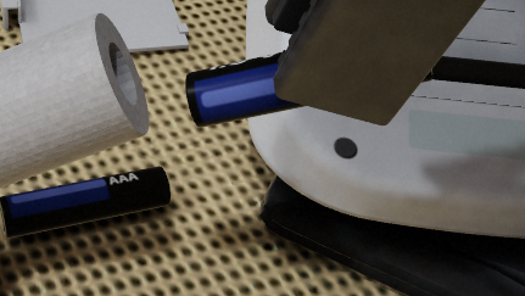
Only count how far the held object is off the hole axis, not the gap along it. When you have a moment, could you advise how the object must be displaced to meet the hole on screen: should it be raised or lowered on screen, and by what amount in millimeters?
Raised, 9.4 mm
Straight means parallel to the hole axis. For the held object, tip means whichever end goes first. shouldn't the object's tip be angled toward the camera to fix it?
yes
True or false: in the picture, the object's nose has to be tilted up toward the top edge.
False
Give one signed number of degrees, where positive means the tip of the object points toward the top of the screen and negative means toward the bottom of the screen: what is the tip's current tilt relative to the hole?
8
